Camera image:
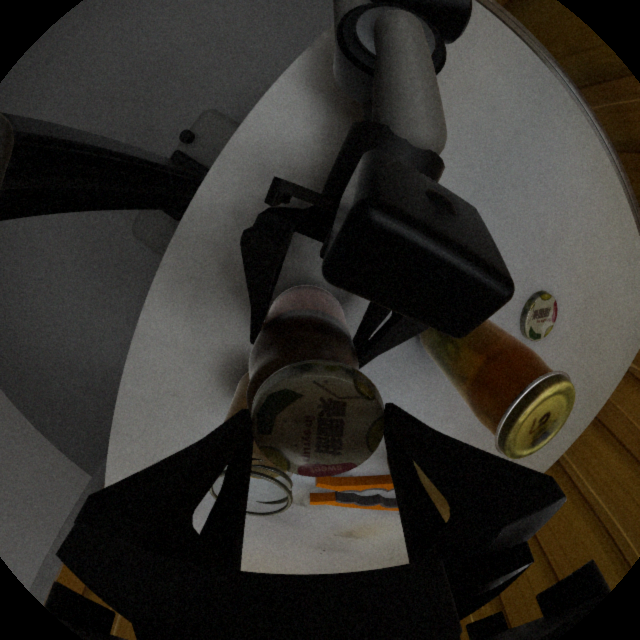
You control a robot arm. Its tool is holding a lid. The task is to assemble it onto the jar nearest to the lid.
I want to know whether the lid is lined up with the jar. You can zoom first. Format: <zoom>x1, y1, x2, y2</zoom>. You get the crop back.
<zoom>200, 290, 430, 520</zoom>
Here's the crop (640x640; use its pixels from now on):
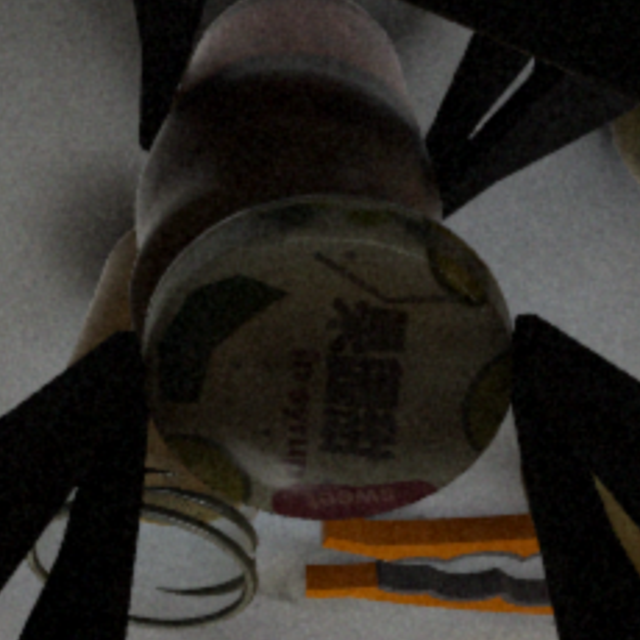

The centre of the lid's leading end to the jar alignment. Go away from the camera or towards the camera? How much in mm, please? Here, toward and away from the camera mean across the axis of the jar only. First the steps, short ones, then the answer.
Leading end at [328, 360], jar at [282, 334]
Gap along the axis ≈ 6.2 mm
Pushed straight on, it lands at [327, 335]
Its miss has a component of 1.2 px away from the camera
Scale that way ≈ 4.61 px/mm
Offset = 1.2 / 4.61 = 0.3 mm
So: Towards, 0.3 mm

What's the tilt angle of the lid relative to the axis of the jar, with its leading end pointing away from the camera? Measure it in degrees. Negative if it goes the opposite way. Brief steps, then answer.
If it were straight, the lid would be seen about 41° from end-on
It's seen about 35° from end-on
Its back end leans 41 - 35 = 6° towards the camera, so its leading end points away from the camera
So: 6

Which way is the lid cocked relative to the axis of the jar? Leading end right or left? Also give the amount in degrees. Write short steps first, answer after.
Leading end at [328, 360]
10 mm back along its center line: [329, 398]
If it were straight, that would be at [329, 403]
The difference has a component of 0.7 px left
At about 6.79 px/mm, that's 0.7 / 6.79 = 0.1 mm
Its back end leans asin(0.1 / 10) = 1° that way, so its leading end points right
So: Right, 1 degree
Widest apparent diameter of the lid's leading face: 366 px
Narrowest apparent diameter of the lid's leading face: 298 px
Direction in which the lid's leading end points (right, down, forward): [-0.02, -0.24, 0.97]
